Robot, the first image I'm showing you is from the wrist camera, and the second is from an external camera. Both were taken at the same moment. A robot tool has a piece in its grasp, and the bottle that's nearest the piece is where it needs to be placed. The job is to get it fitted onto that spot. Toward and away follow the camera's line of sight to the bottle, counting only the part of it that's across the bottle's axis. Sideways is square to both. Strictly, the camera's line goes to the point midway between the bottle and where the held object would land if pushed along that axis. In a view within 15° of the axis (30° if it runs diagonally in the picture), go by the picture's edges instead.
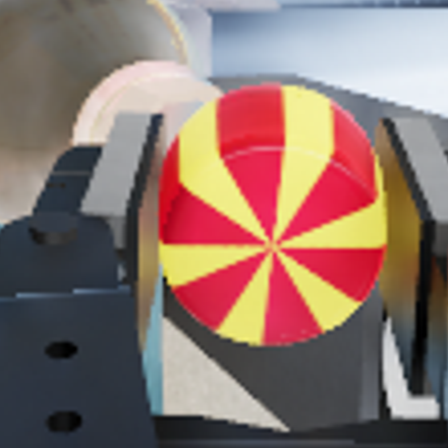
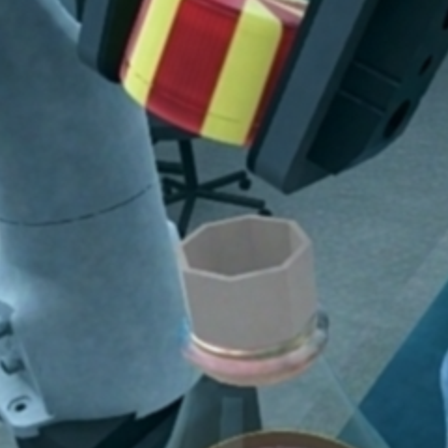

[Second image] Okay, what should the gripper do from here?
Tilt the piece's back end 25.8 deg left and 8.6 deg away from the camera, pivoting on its leading end. Move the piece 1.5 mm right and 1.7 mm away from the camera. Then guide it straight on.
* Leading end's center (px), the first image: (270, 188)
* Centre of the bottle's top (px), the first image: (193, 164)
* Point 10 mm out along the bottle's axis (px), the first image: (217, 176)
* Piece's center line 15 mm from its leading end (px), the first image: (272, 236)
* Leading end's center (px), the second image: (212, 99)
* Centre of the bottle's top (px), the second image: (240, 244)
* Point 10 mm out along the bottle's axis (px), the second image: (234, 196)
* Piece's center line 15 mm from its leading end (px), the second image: (242, 11)
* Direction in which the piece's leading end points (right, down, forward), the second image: [-0.27, 0.80, 0.54]
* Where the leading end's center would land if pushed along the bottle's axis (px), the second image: (233, 249)
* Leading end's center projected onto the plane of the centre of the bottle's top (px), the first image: (194, 150)
